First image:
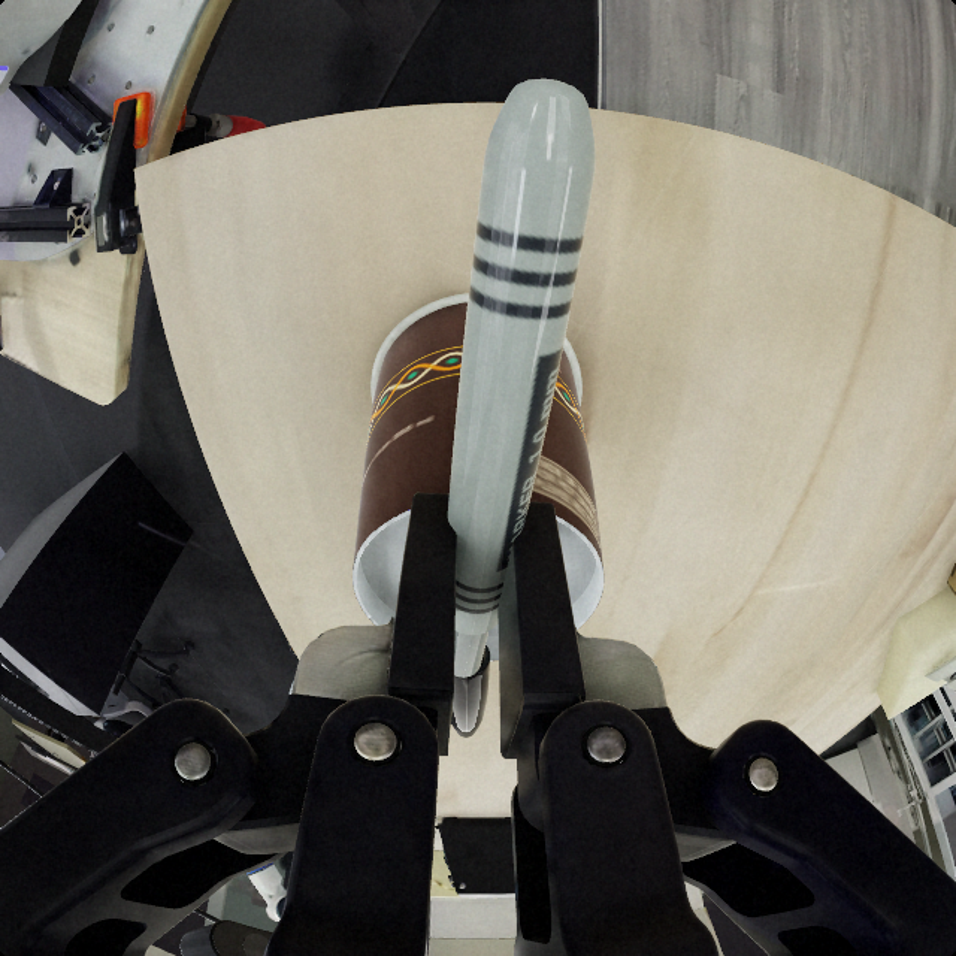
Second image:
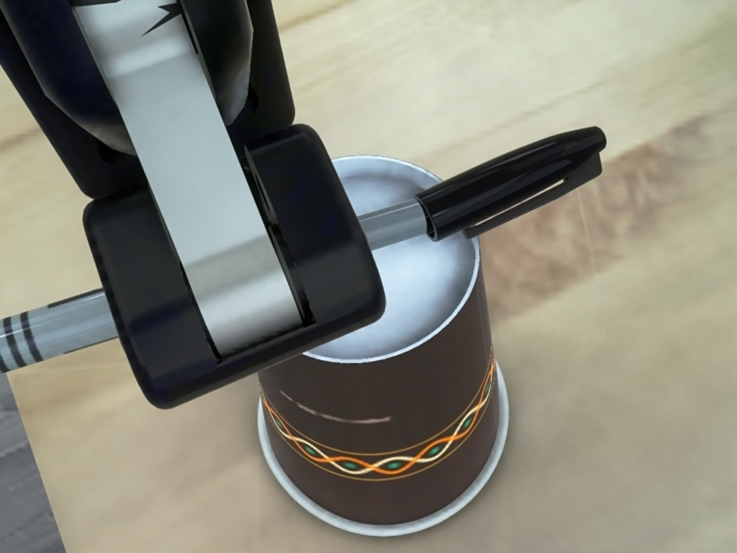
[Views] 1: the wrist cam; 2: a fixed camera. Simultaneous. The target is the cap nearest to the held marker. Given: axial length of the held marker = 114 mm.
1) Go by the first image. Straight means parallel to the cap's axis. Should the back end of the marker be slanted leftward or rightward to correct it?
It should be slanted leftward.
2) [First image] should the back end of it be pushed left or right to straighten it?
left
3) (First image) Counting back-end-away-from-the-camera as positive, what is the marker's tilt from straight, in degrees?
-7 degrees
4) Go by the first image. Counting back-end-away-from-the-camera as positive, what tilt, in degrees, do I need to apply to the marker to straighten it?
7 degrees
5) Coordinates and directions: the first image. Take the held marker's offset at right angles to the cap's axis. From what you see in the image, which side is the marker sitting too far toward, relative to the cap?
The left
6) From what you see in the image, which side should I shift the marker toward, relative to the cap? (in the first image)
The right
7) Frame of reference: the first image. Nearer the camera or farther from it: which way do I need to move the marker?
Farther from it.
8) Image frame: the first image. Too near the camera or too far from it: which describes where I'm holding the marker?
Too near the camera.
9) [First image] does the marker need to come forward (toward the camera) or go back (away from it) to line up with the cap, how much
back, 3.1 mm
